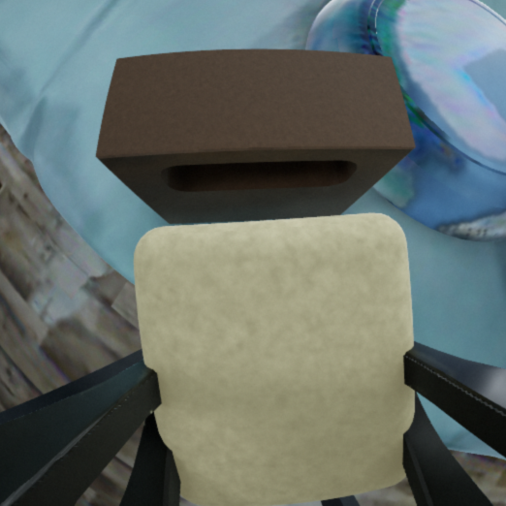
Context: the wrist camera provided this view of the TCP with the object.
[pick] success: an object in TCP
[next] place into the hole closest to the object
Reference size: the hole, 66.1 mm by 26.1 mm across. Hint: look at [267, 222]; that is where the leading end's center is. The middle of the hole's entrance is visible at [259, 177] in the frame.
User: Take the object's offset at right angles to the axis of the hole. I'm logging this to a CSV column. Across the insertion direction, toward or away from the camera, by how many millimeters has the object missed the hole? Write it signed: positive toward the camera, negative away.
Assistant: 27.1
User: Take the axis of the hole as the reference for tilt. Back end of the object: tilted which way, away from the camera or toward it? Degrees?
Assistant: Away from the camera, 6°
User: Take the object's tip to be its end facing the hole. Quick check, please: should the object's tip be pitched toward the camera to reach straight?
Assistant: No
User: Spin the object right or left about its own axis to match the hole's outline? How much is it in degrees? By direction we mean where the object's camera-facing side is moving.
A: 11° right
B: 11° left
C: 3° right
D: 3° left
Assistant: C
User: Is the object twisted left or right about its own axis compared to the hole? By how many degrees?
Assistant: left, 3°
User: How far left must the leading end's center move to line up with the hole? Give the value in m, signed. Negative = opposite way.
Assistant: 0.0017
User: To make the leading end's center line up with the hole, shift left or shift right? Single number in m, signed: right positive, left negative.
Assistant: -0.0017
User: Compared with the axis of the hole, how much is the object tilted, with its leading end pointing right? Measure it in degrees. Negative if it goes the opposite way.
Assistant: 0
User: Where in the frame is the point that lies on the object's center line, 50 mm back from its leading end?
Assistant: [286, 416]
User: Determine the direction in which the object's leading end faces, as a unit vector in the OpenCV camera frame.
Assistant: [-0.08, -0.98, 0.18]
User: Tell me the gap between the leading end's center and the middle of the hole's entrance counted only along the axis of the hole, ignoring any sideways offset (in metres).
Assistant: 0.0215 m
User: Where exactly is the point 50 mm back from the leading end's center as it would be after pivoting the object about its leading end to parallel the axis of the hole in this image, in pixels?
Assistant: [286, 425]
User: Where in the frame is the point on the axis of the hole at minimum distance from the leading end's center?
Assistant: [263, 239]
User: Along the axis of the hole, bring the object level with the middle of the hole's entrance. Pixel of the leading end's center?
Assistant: [263, 141]
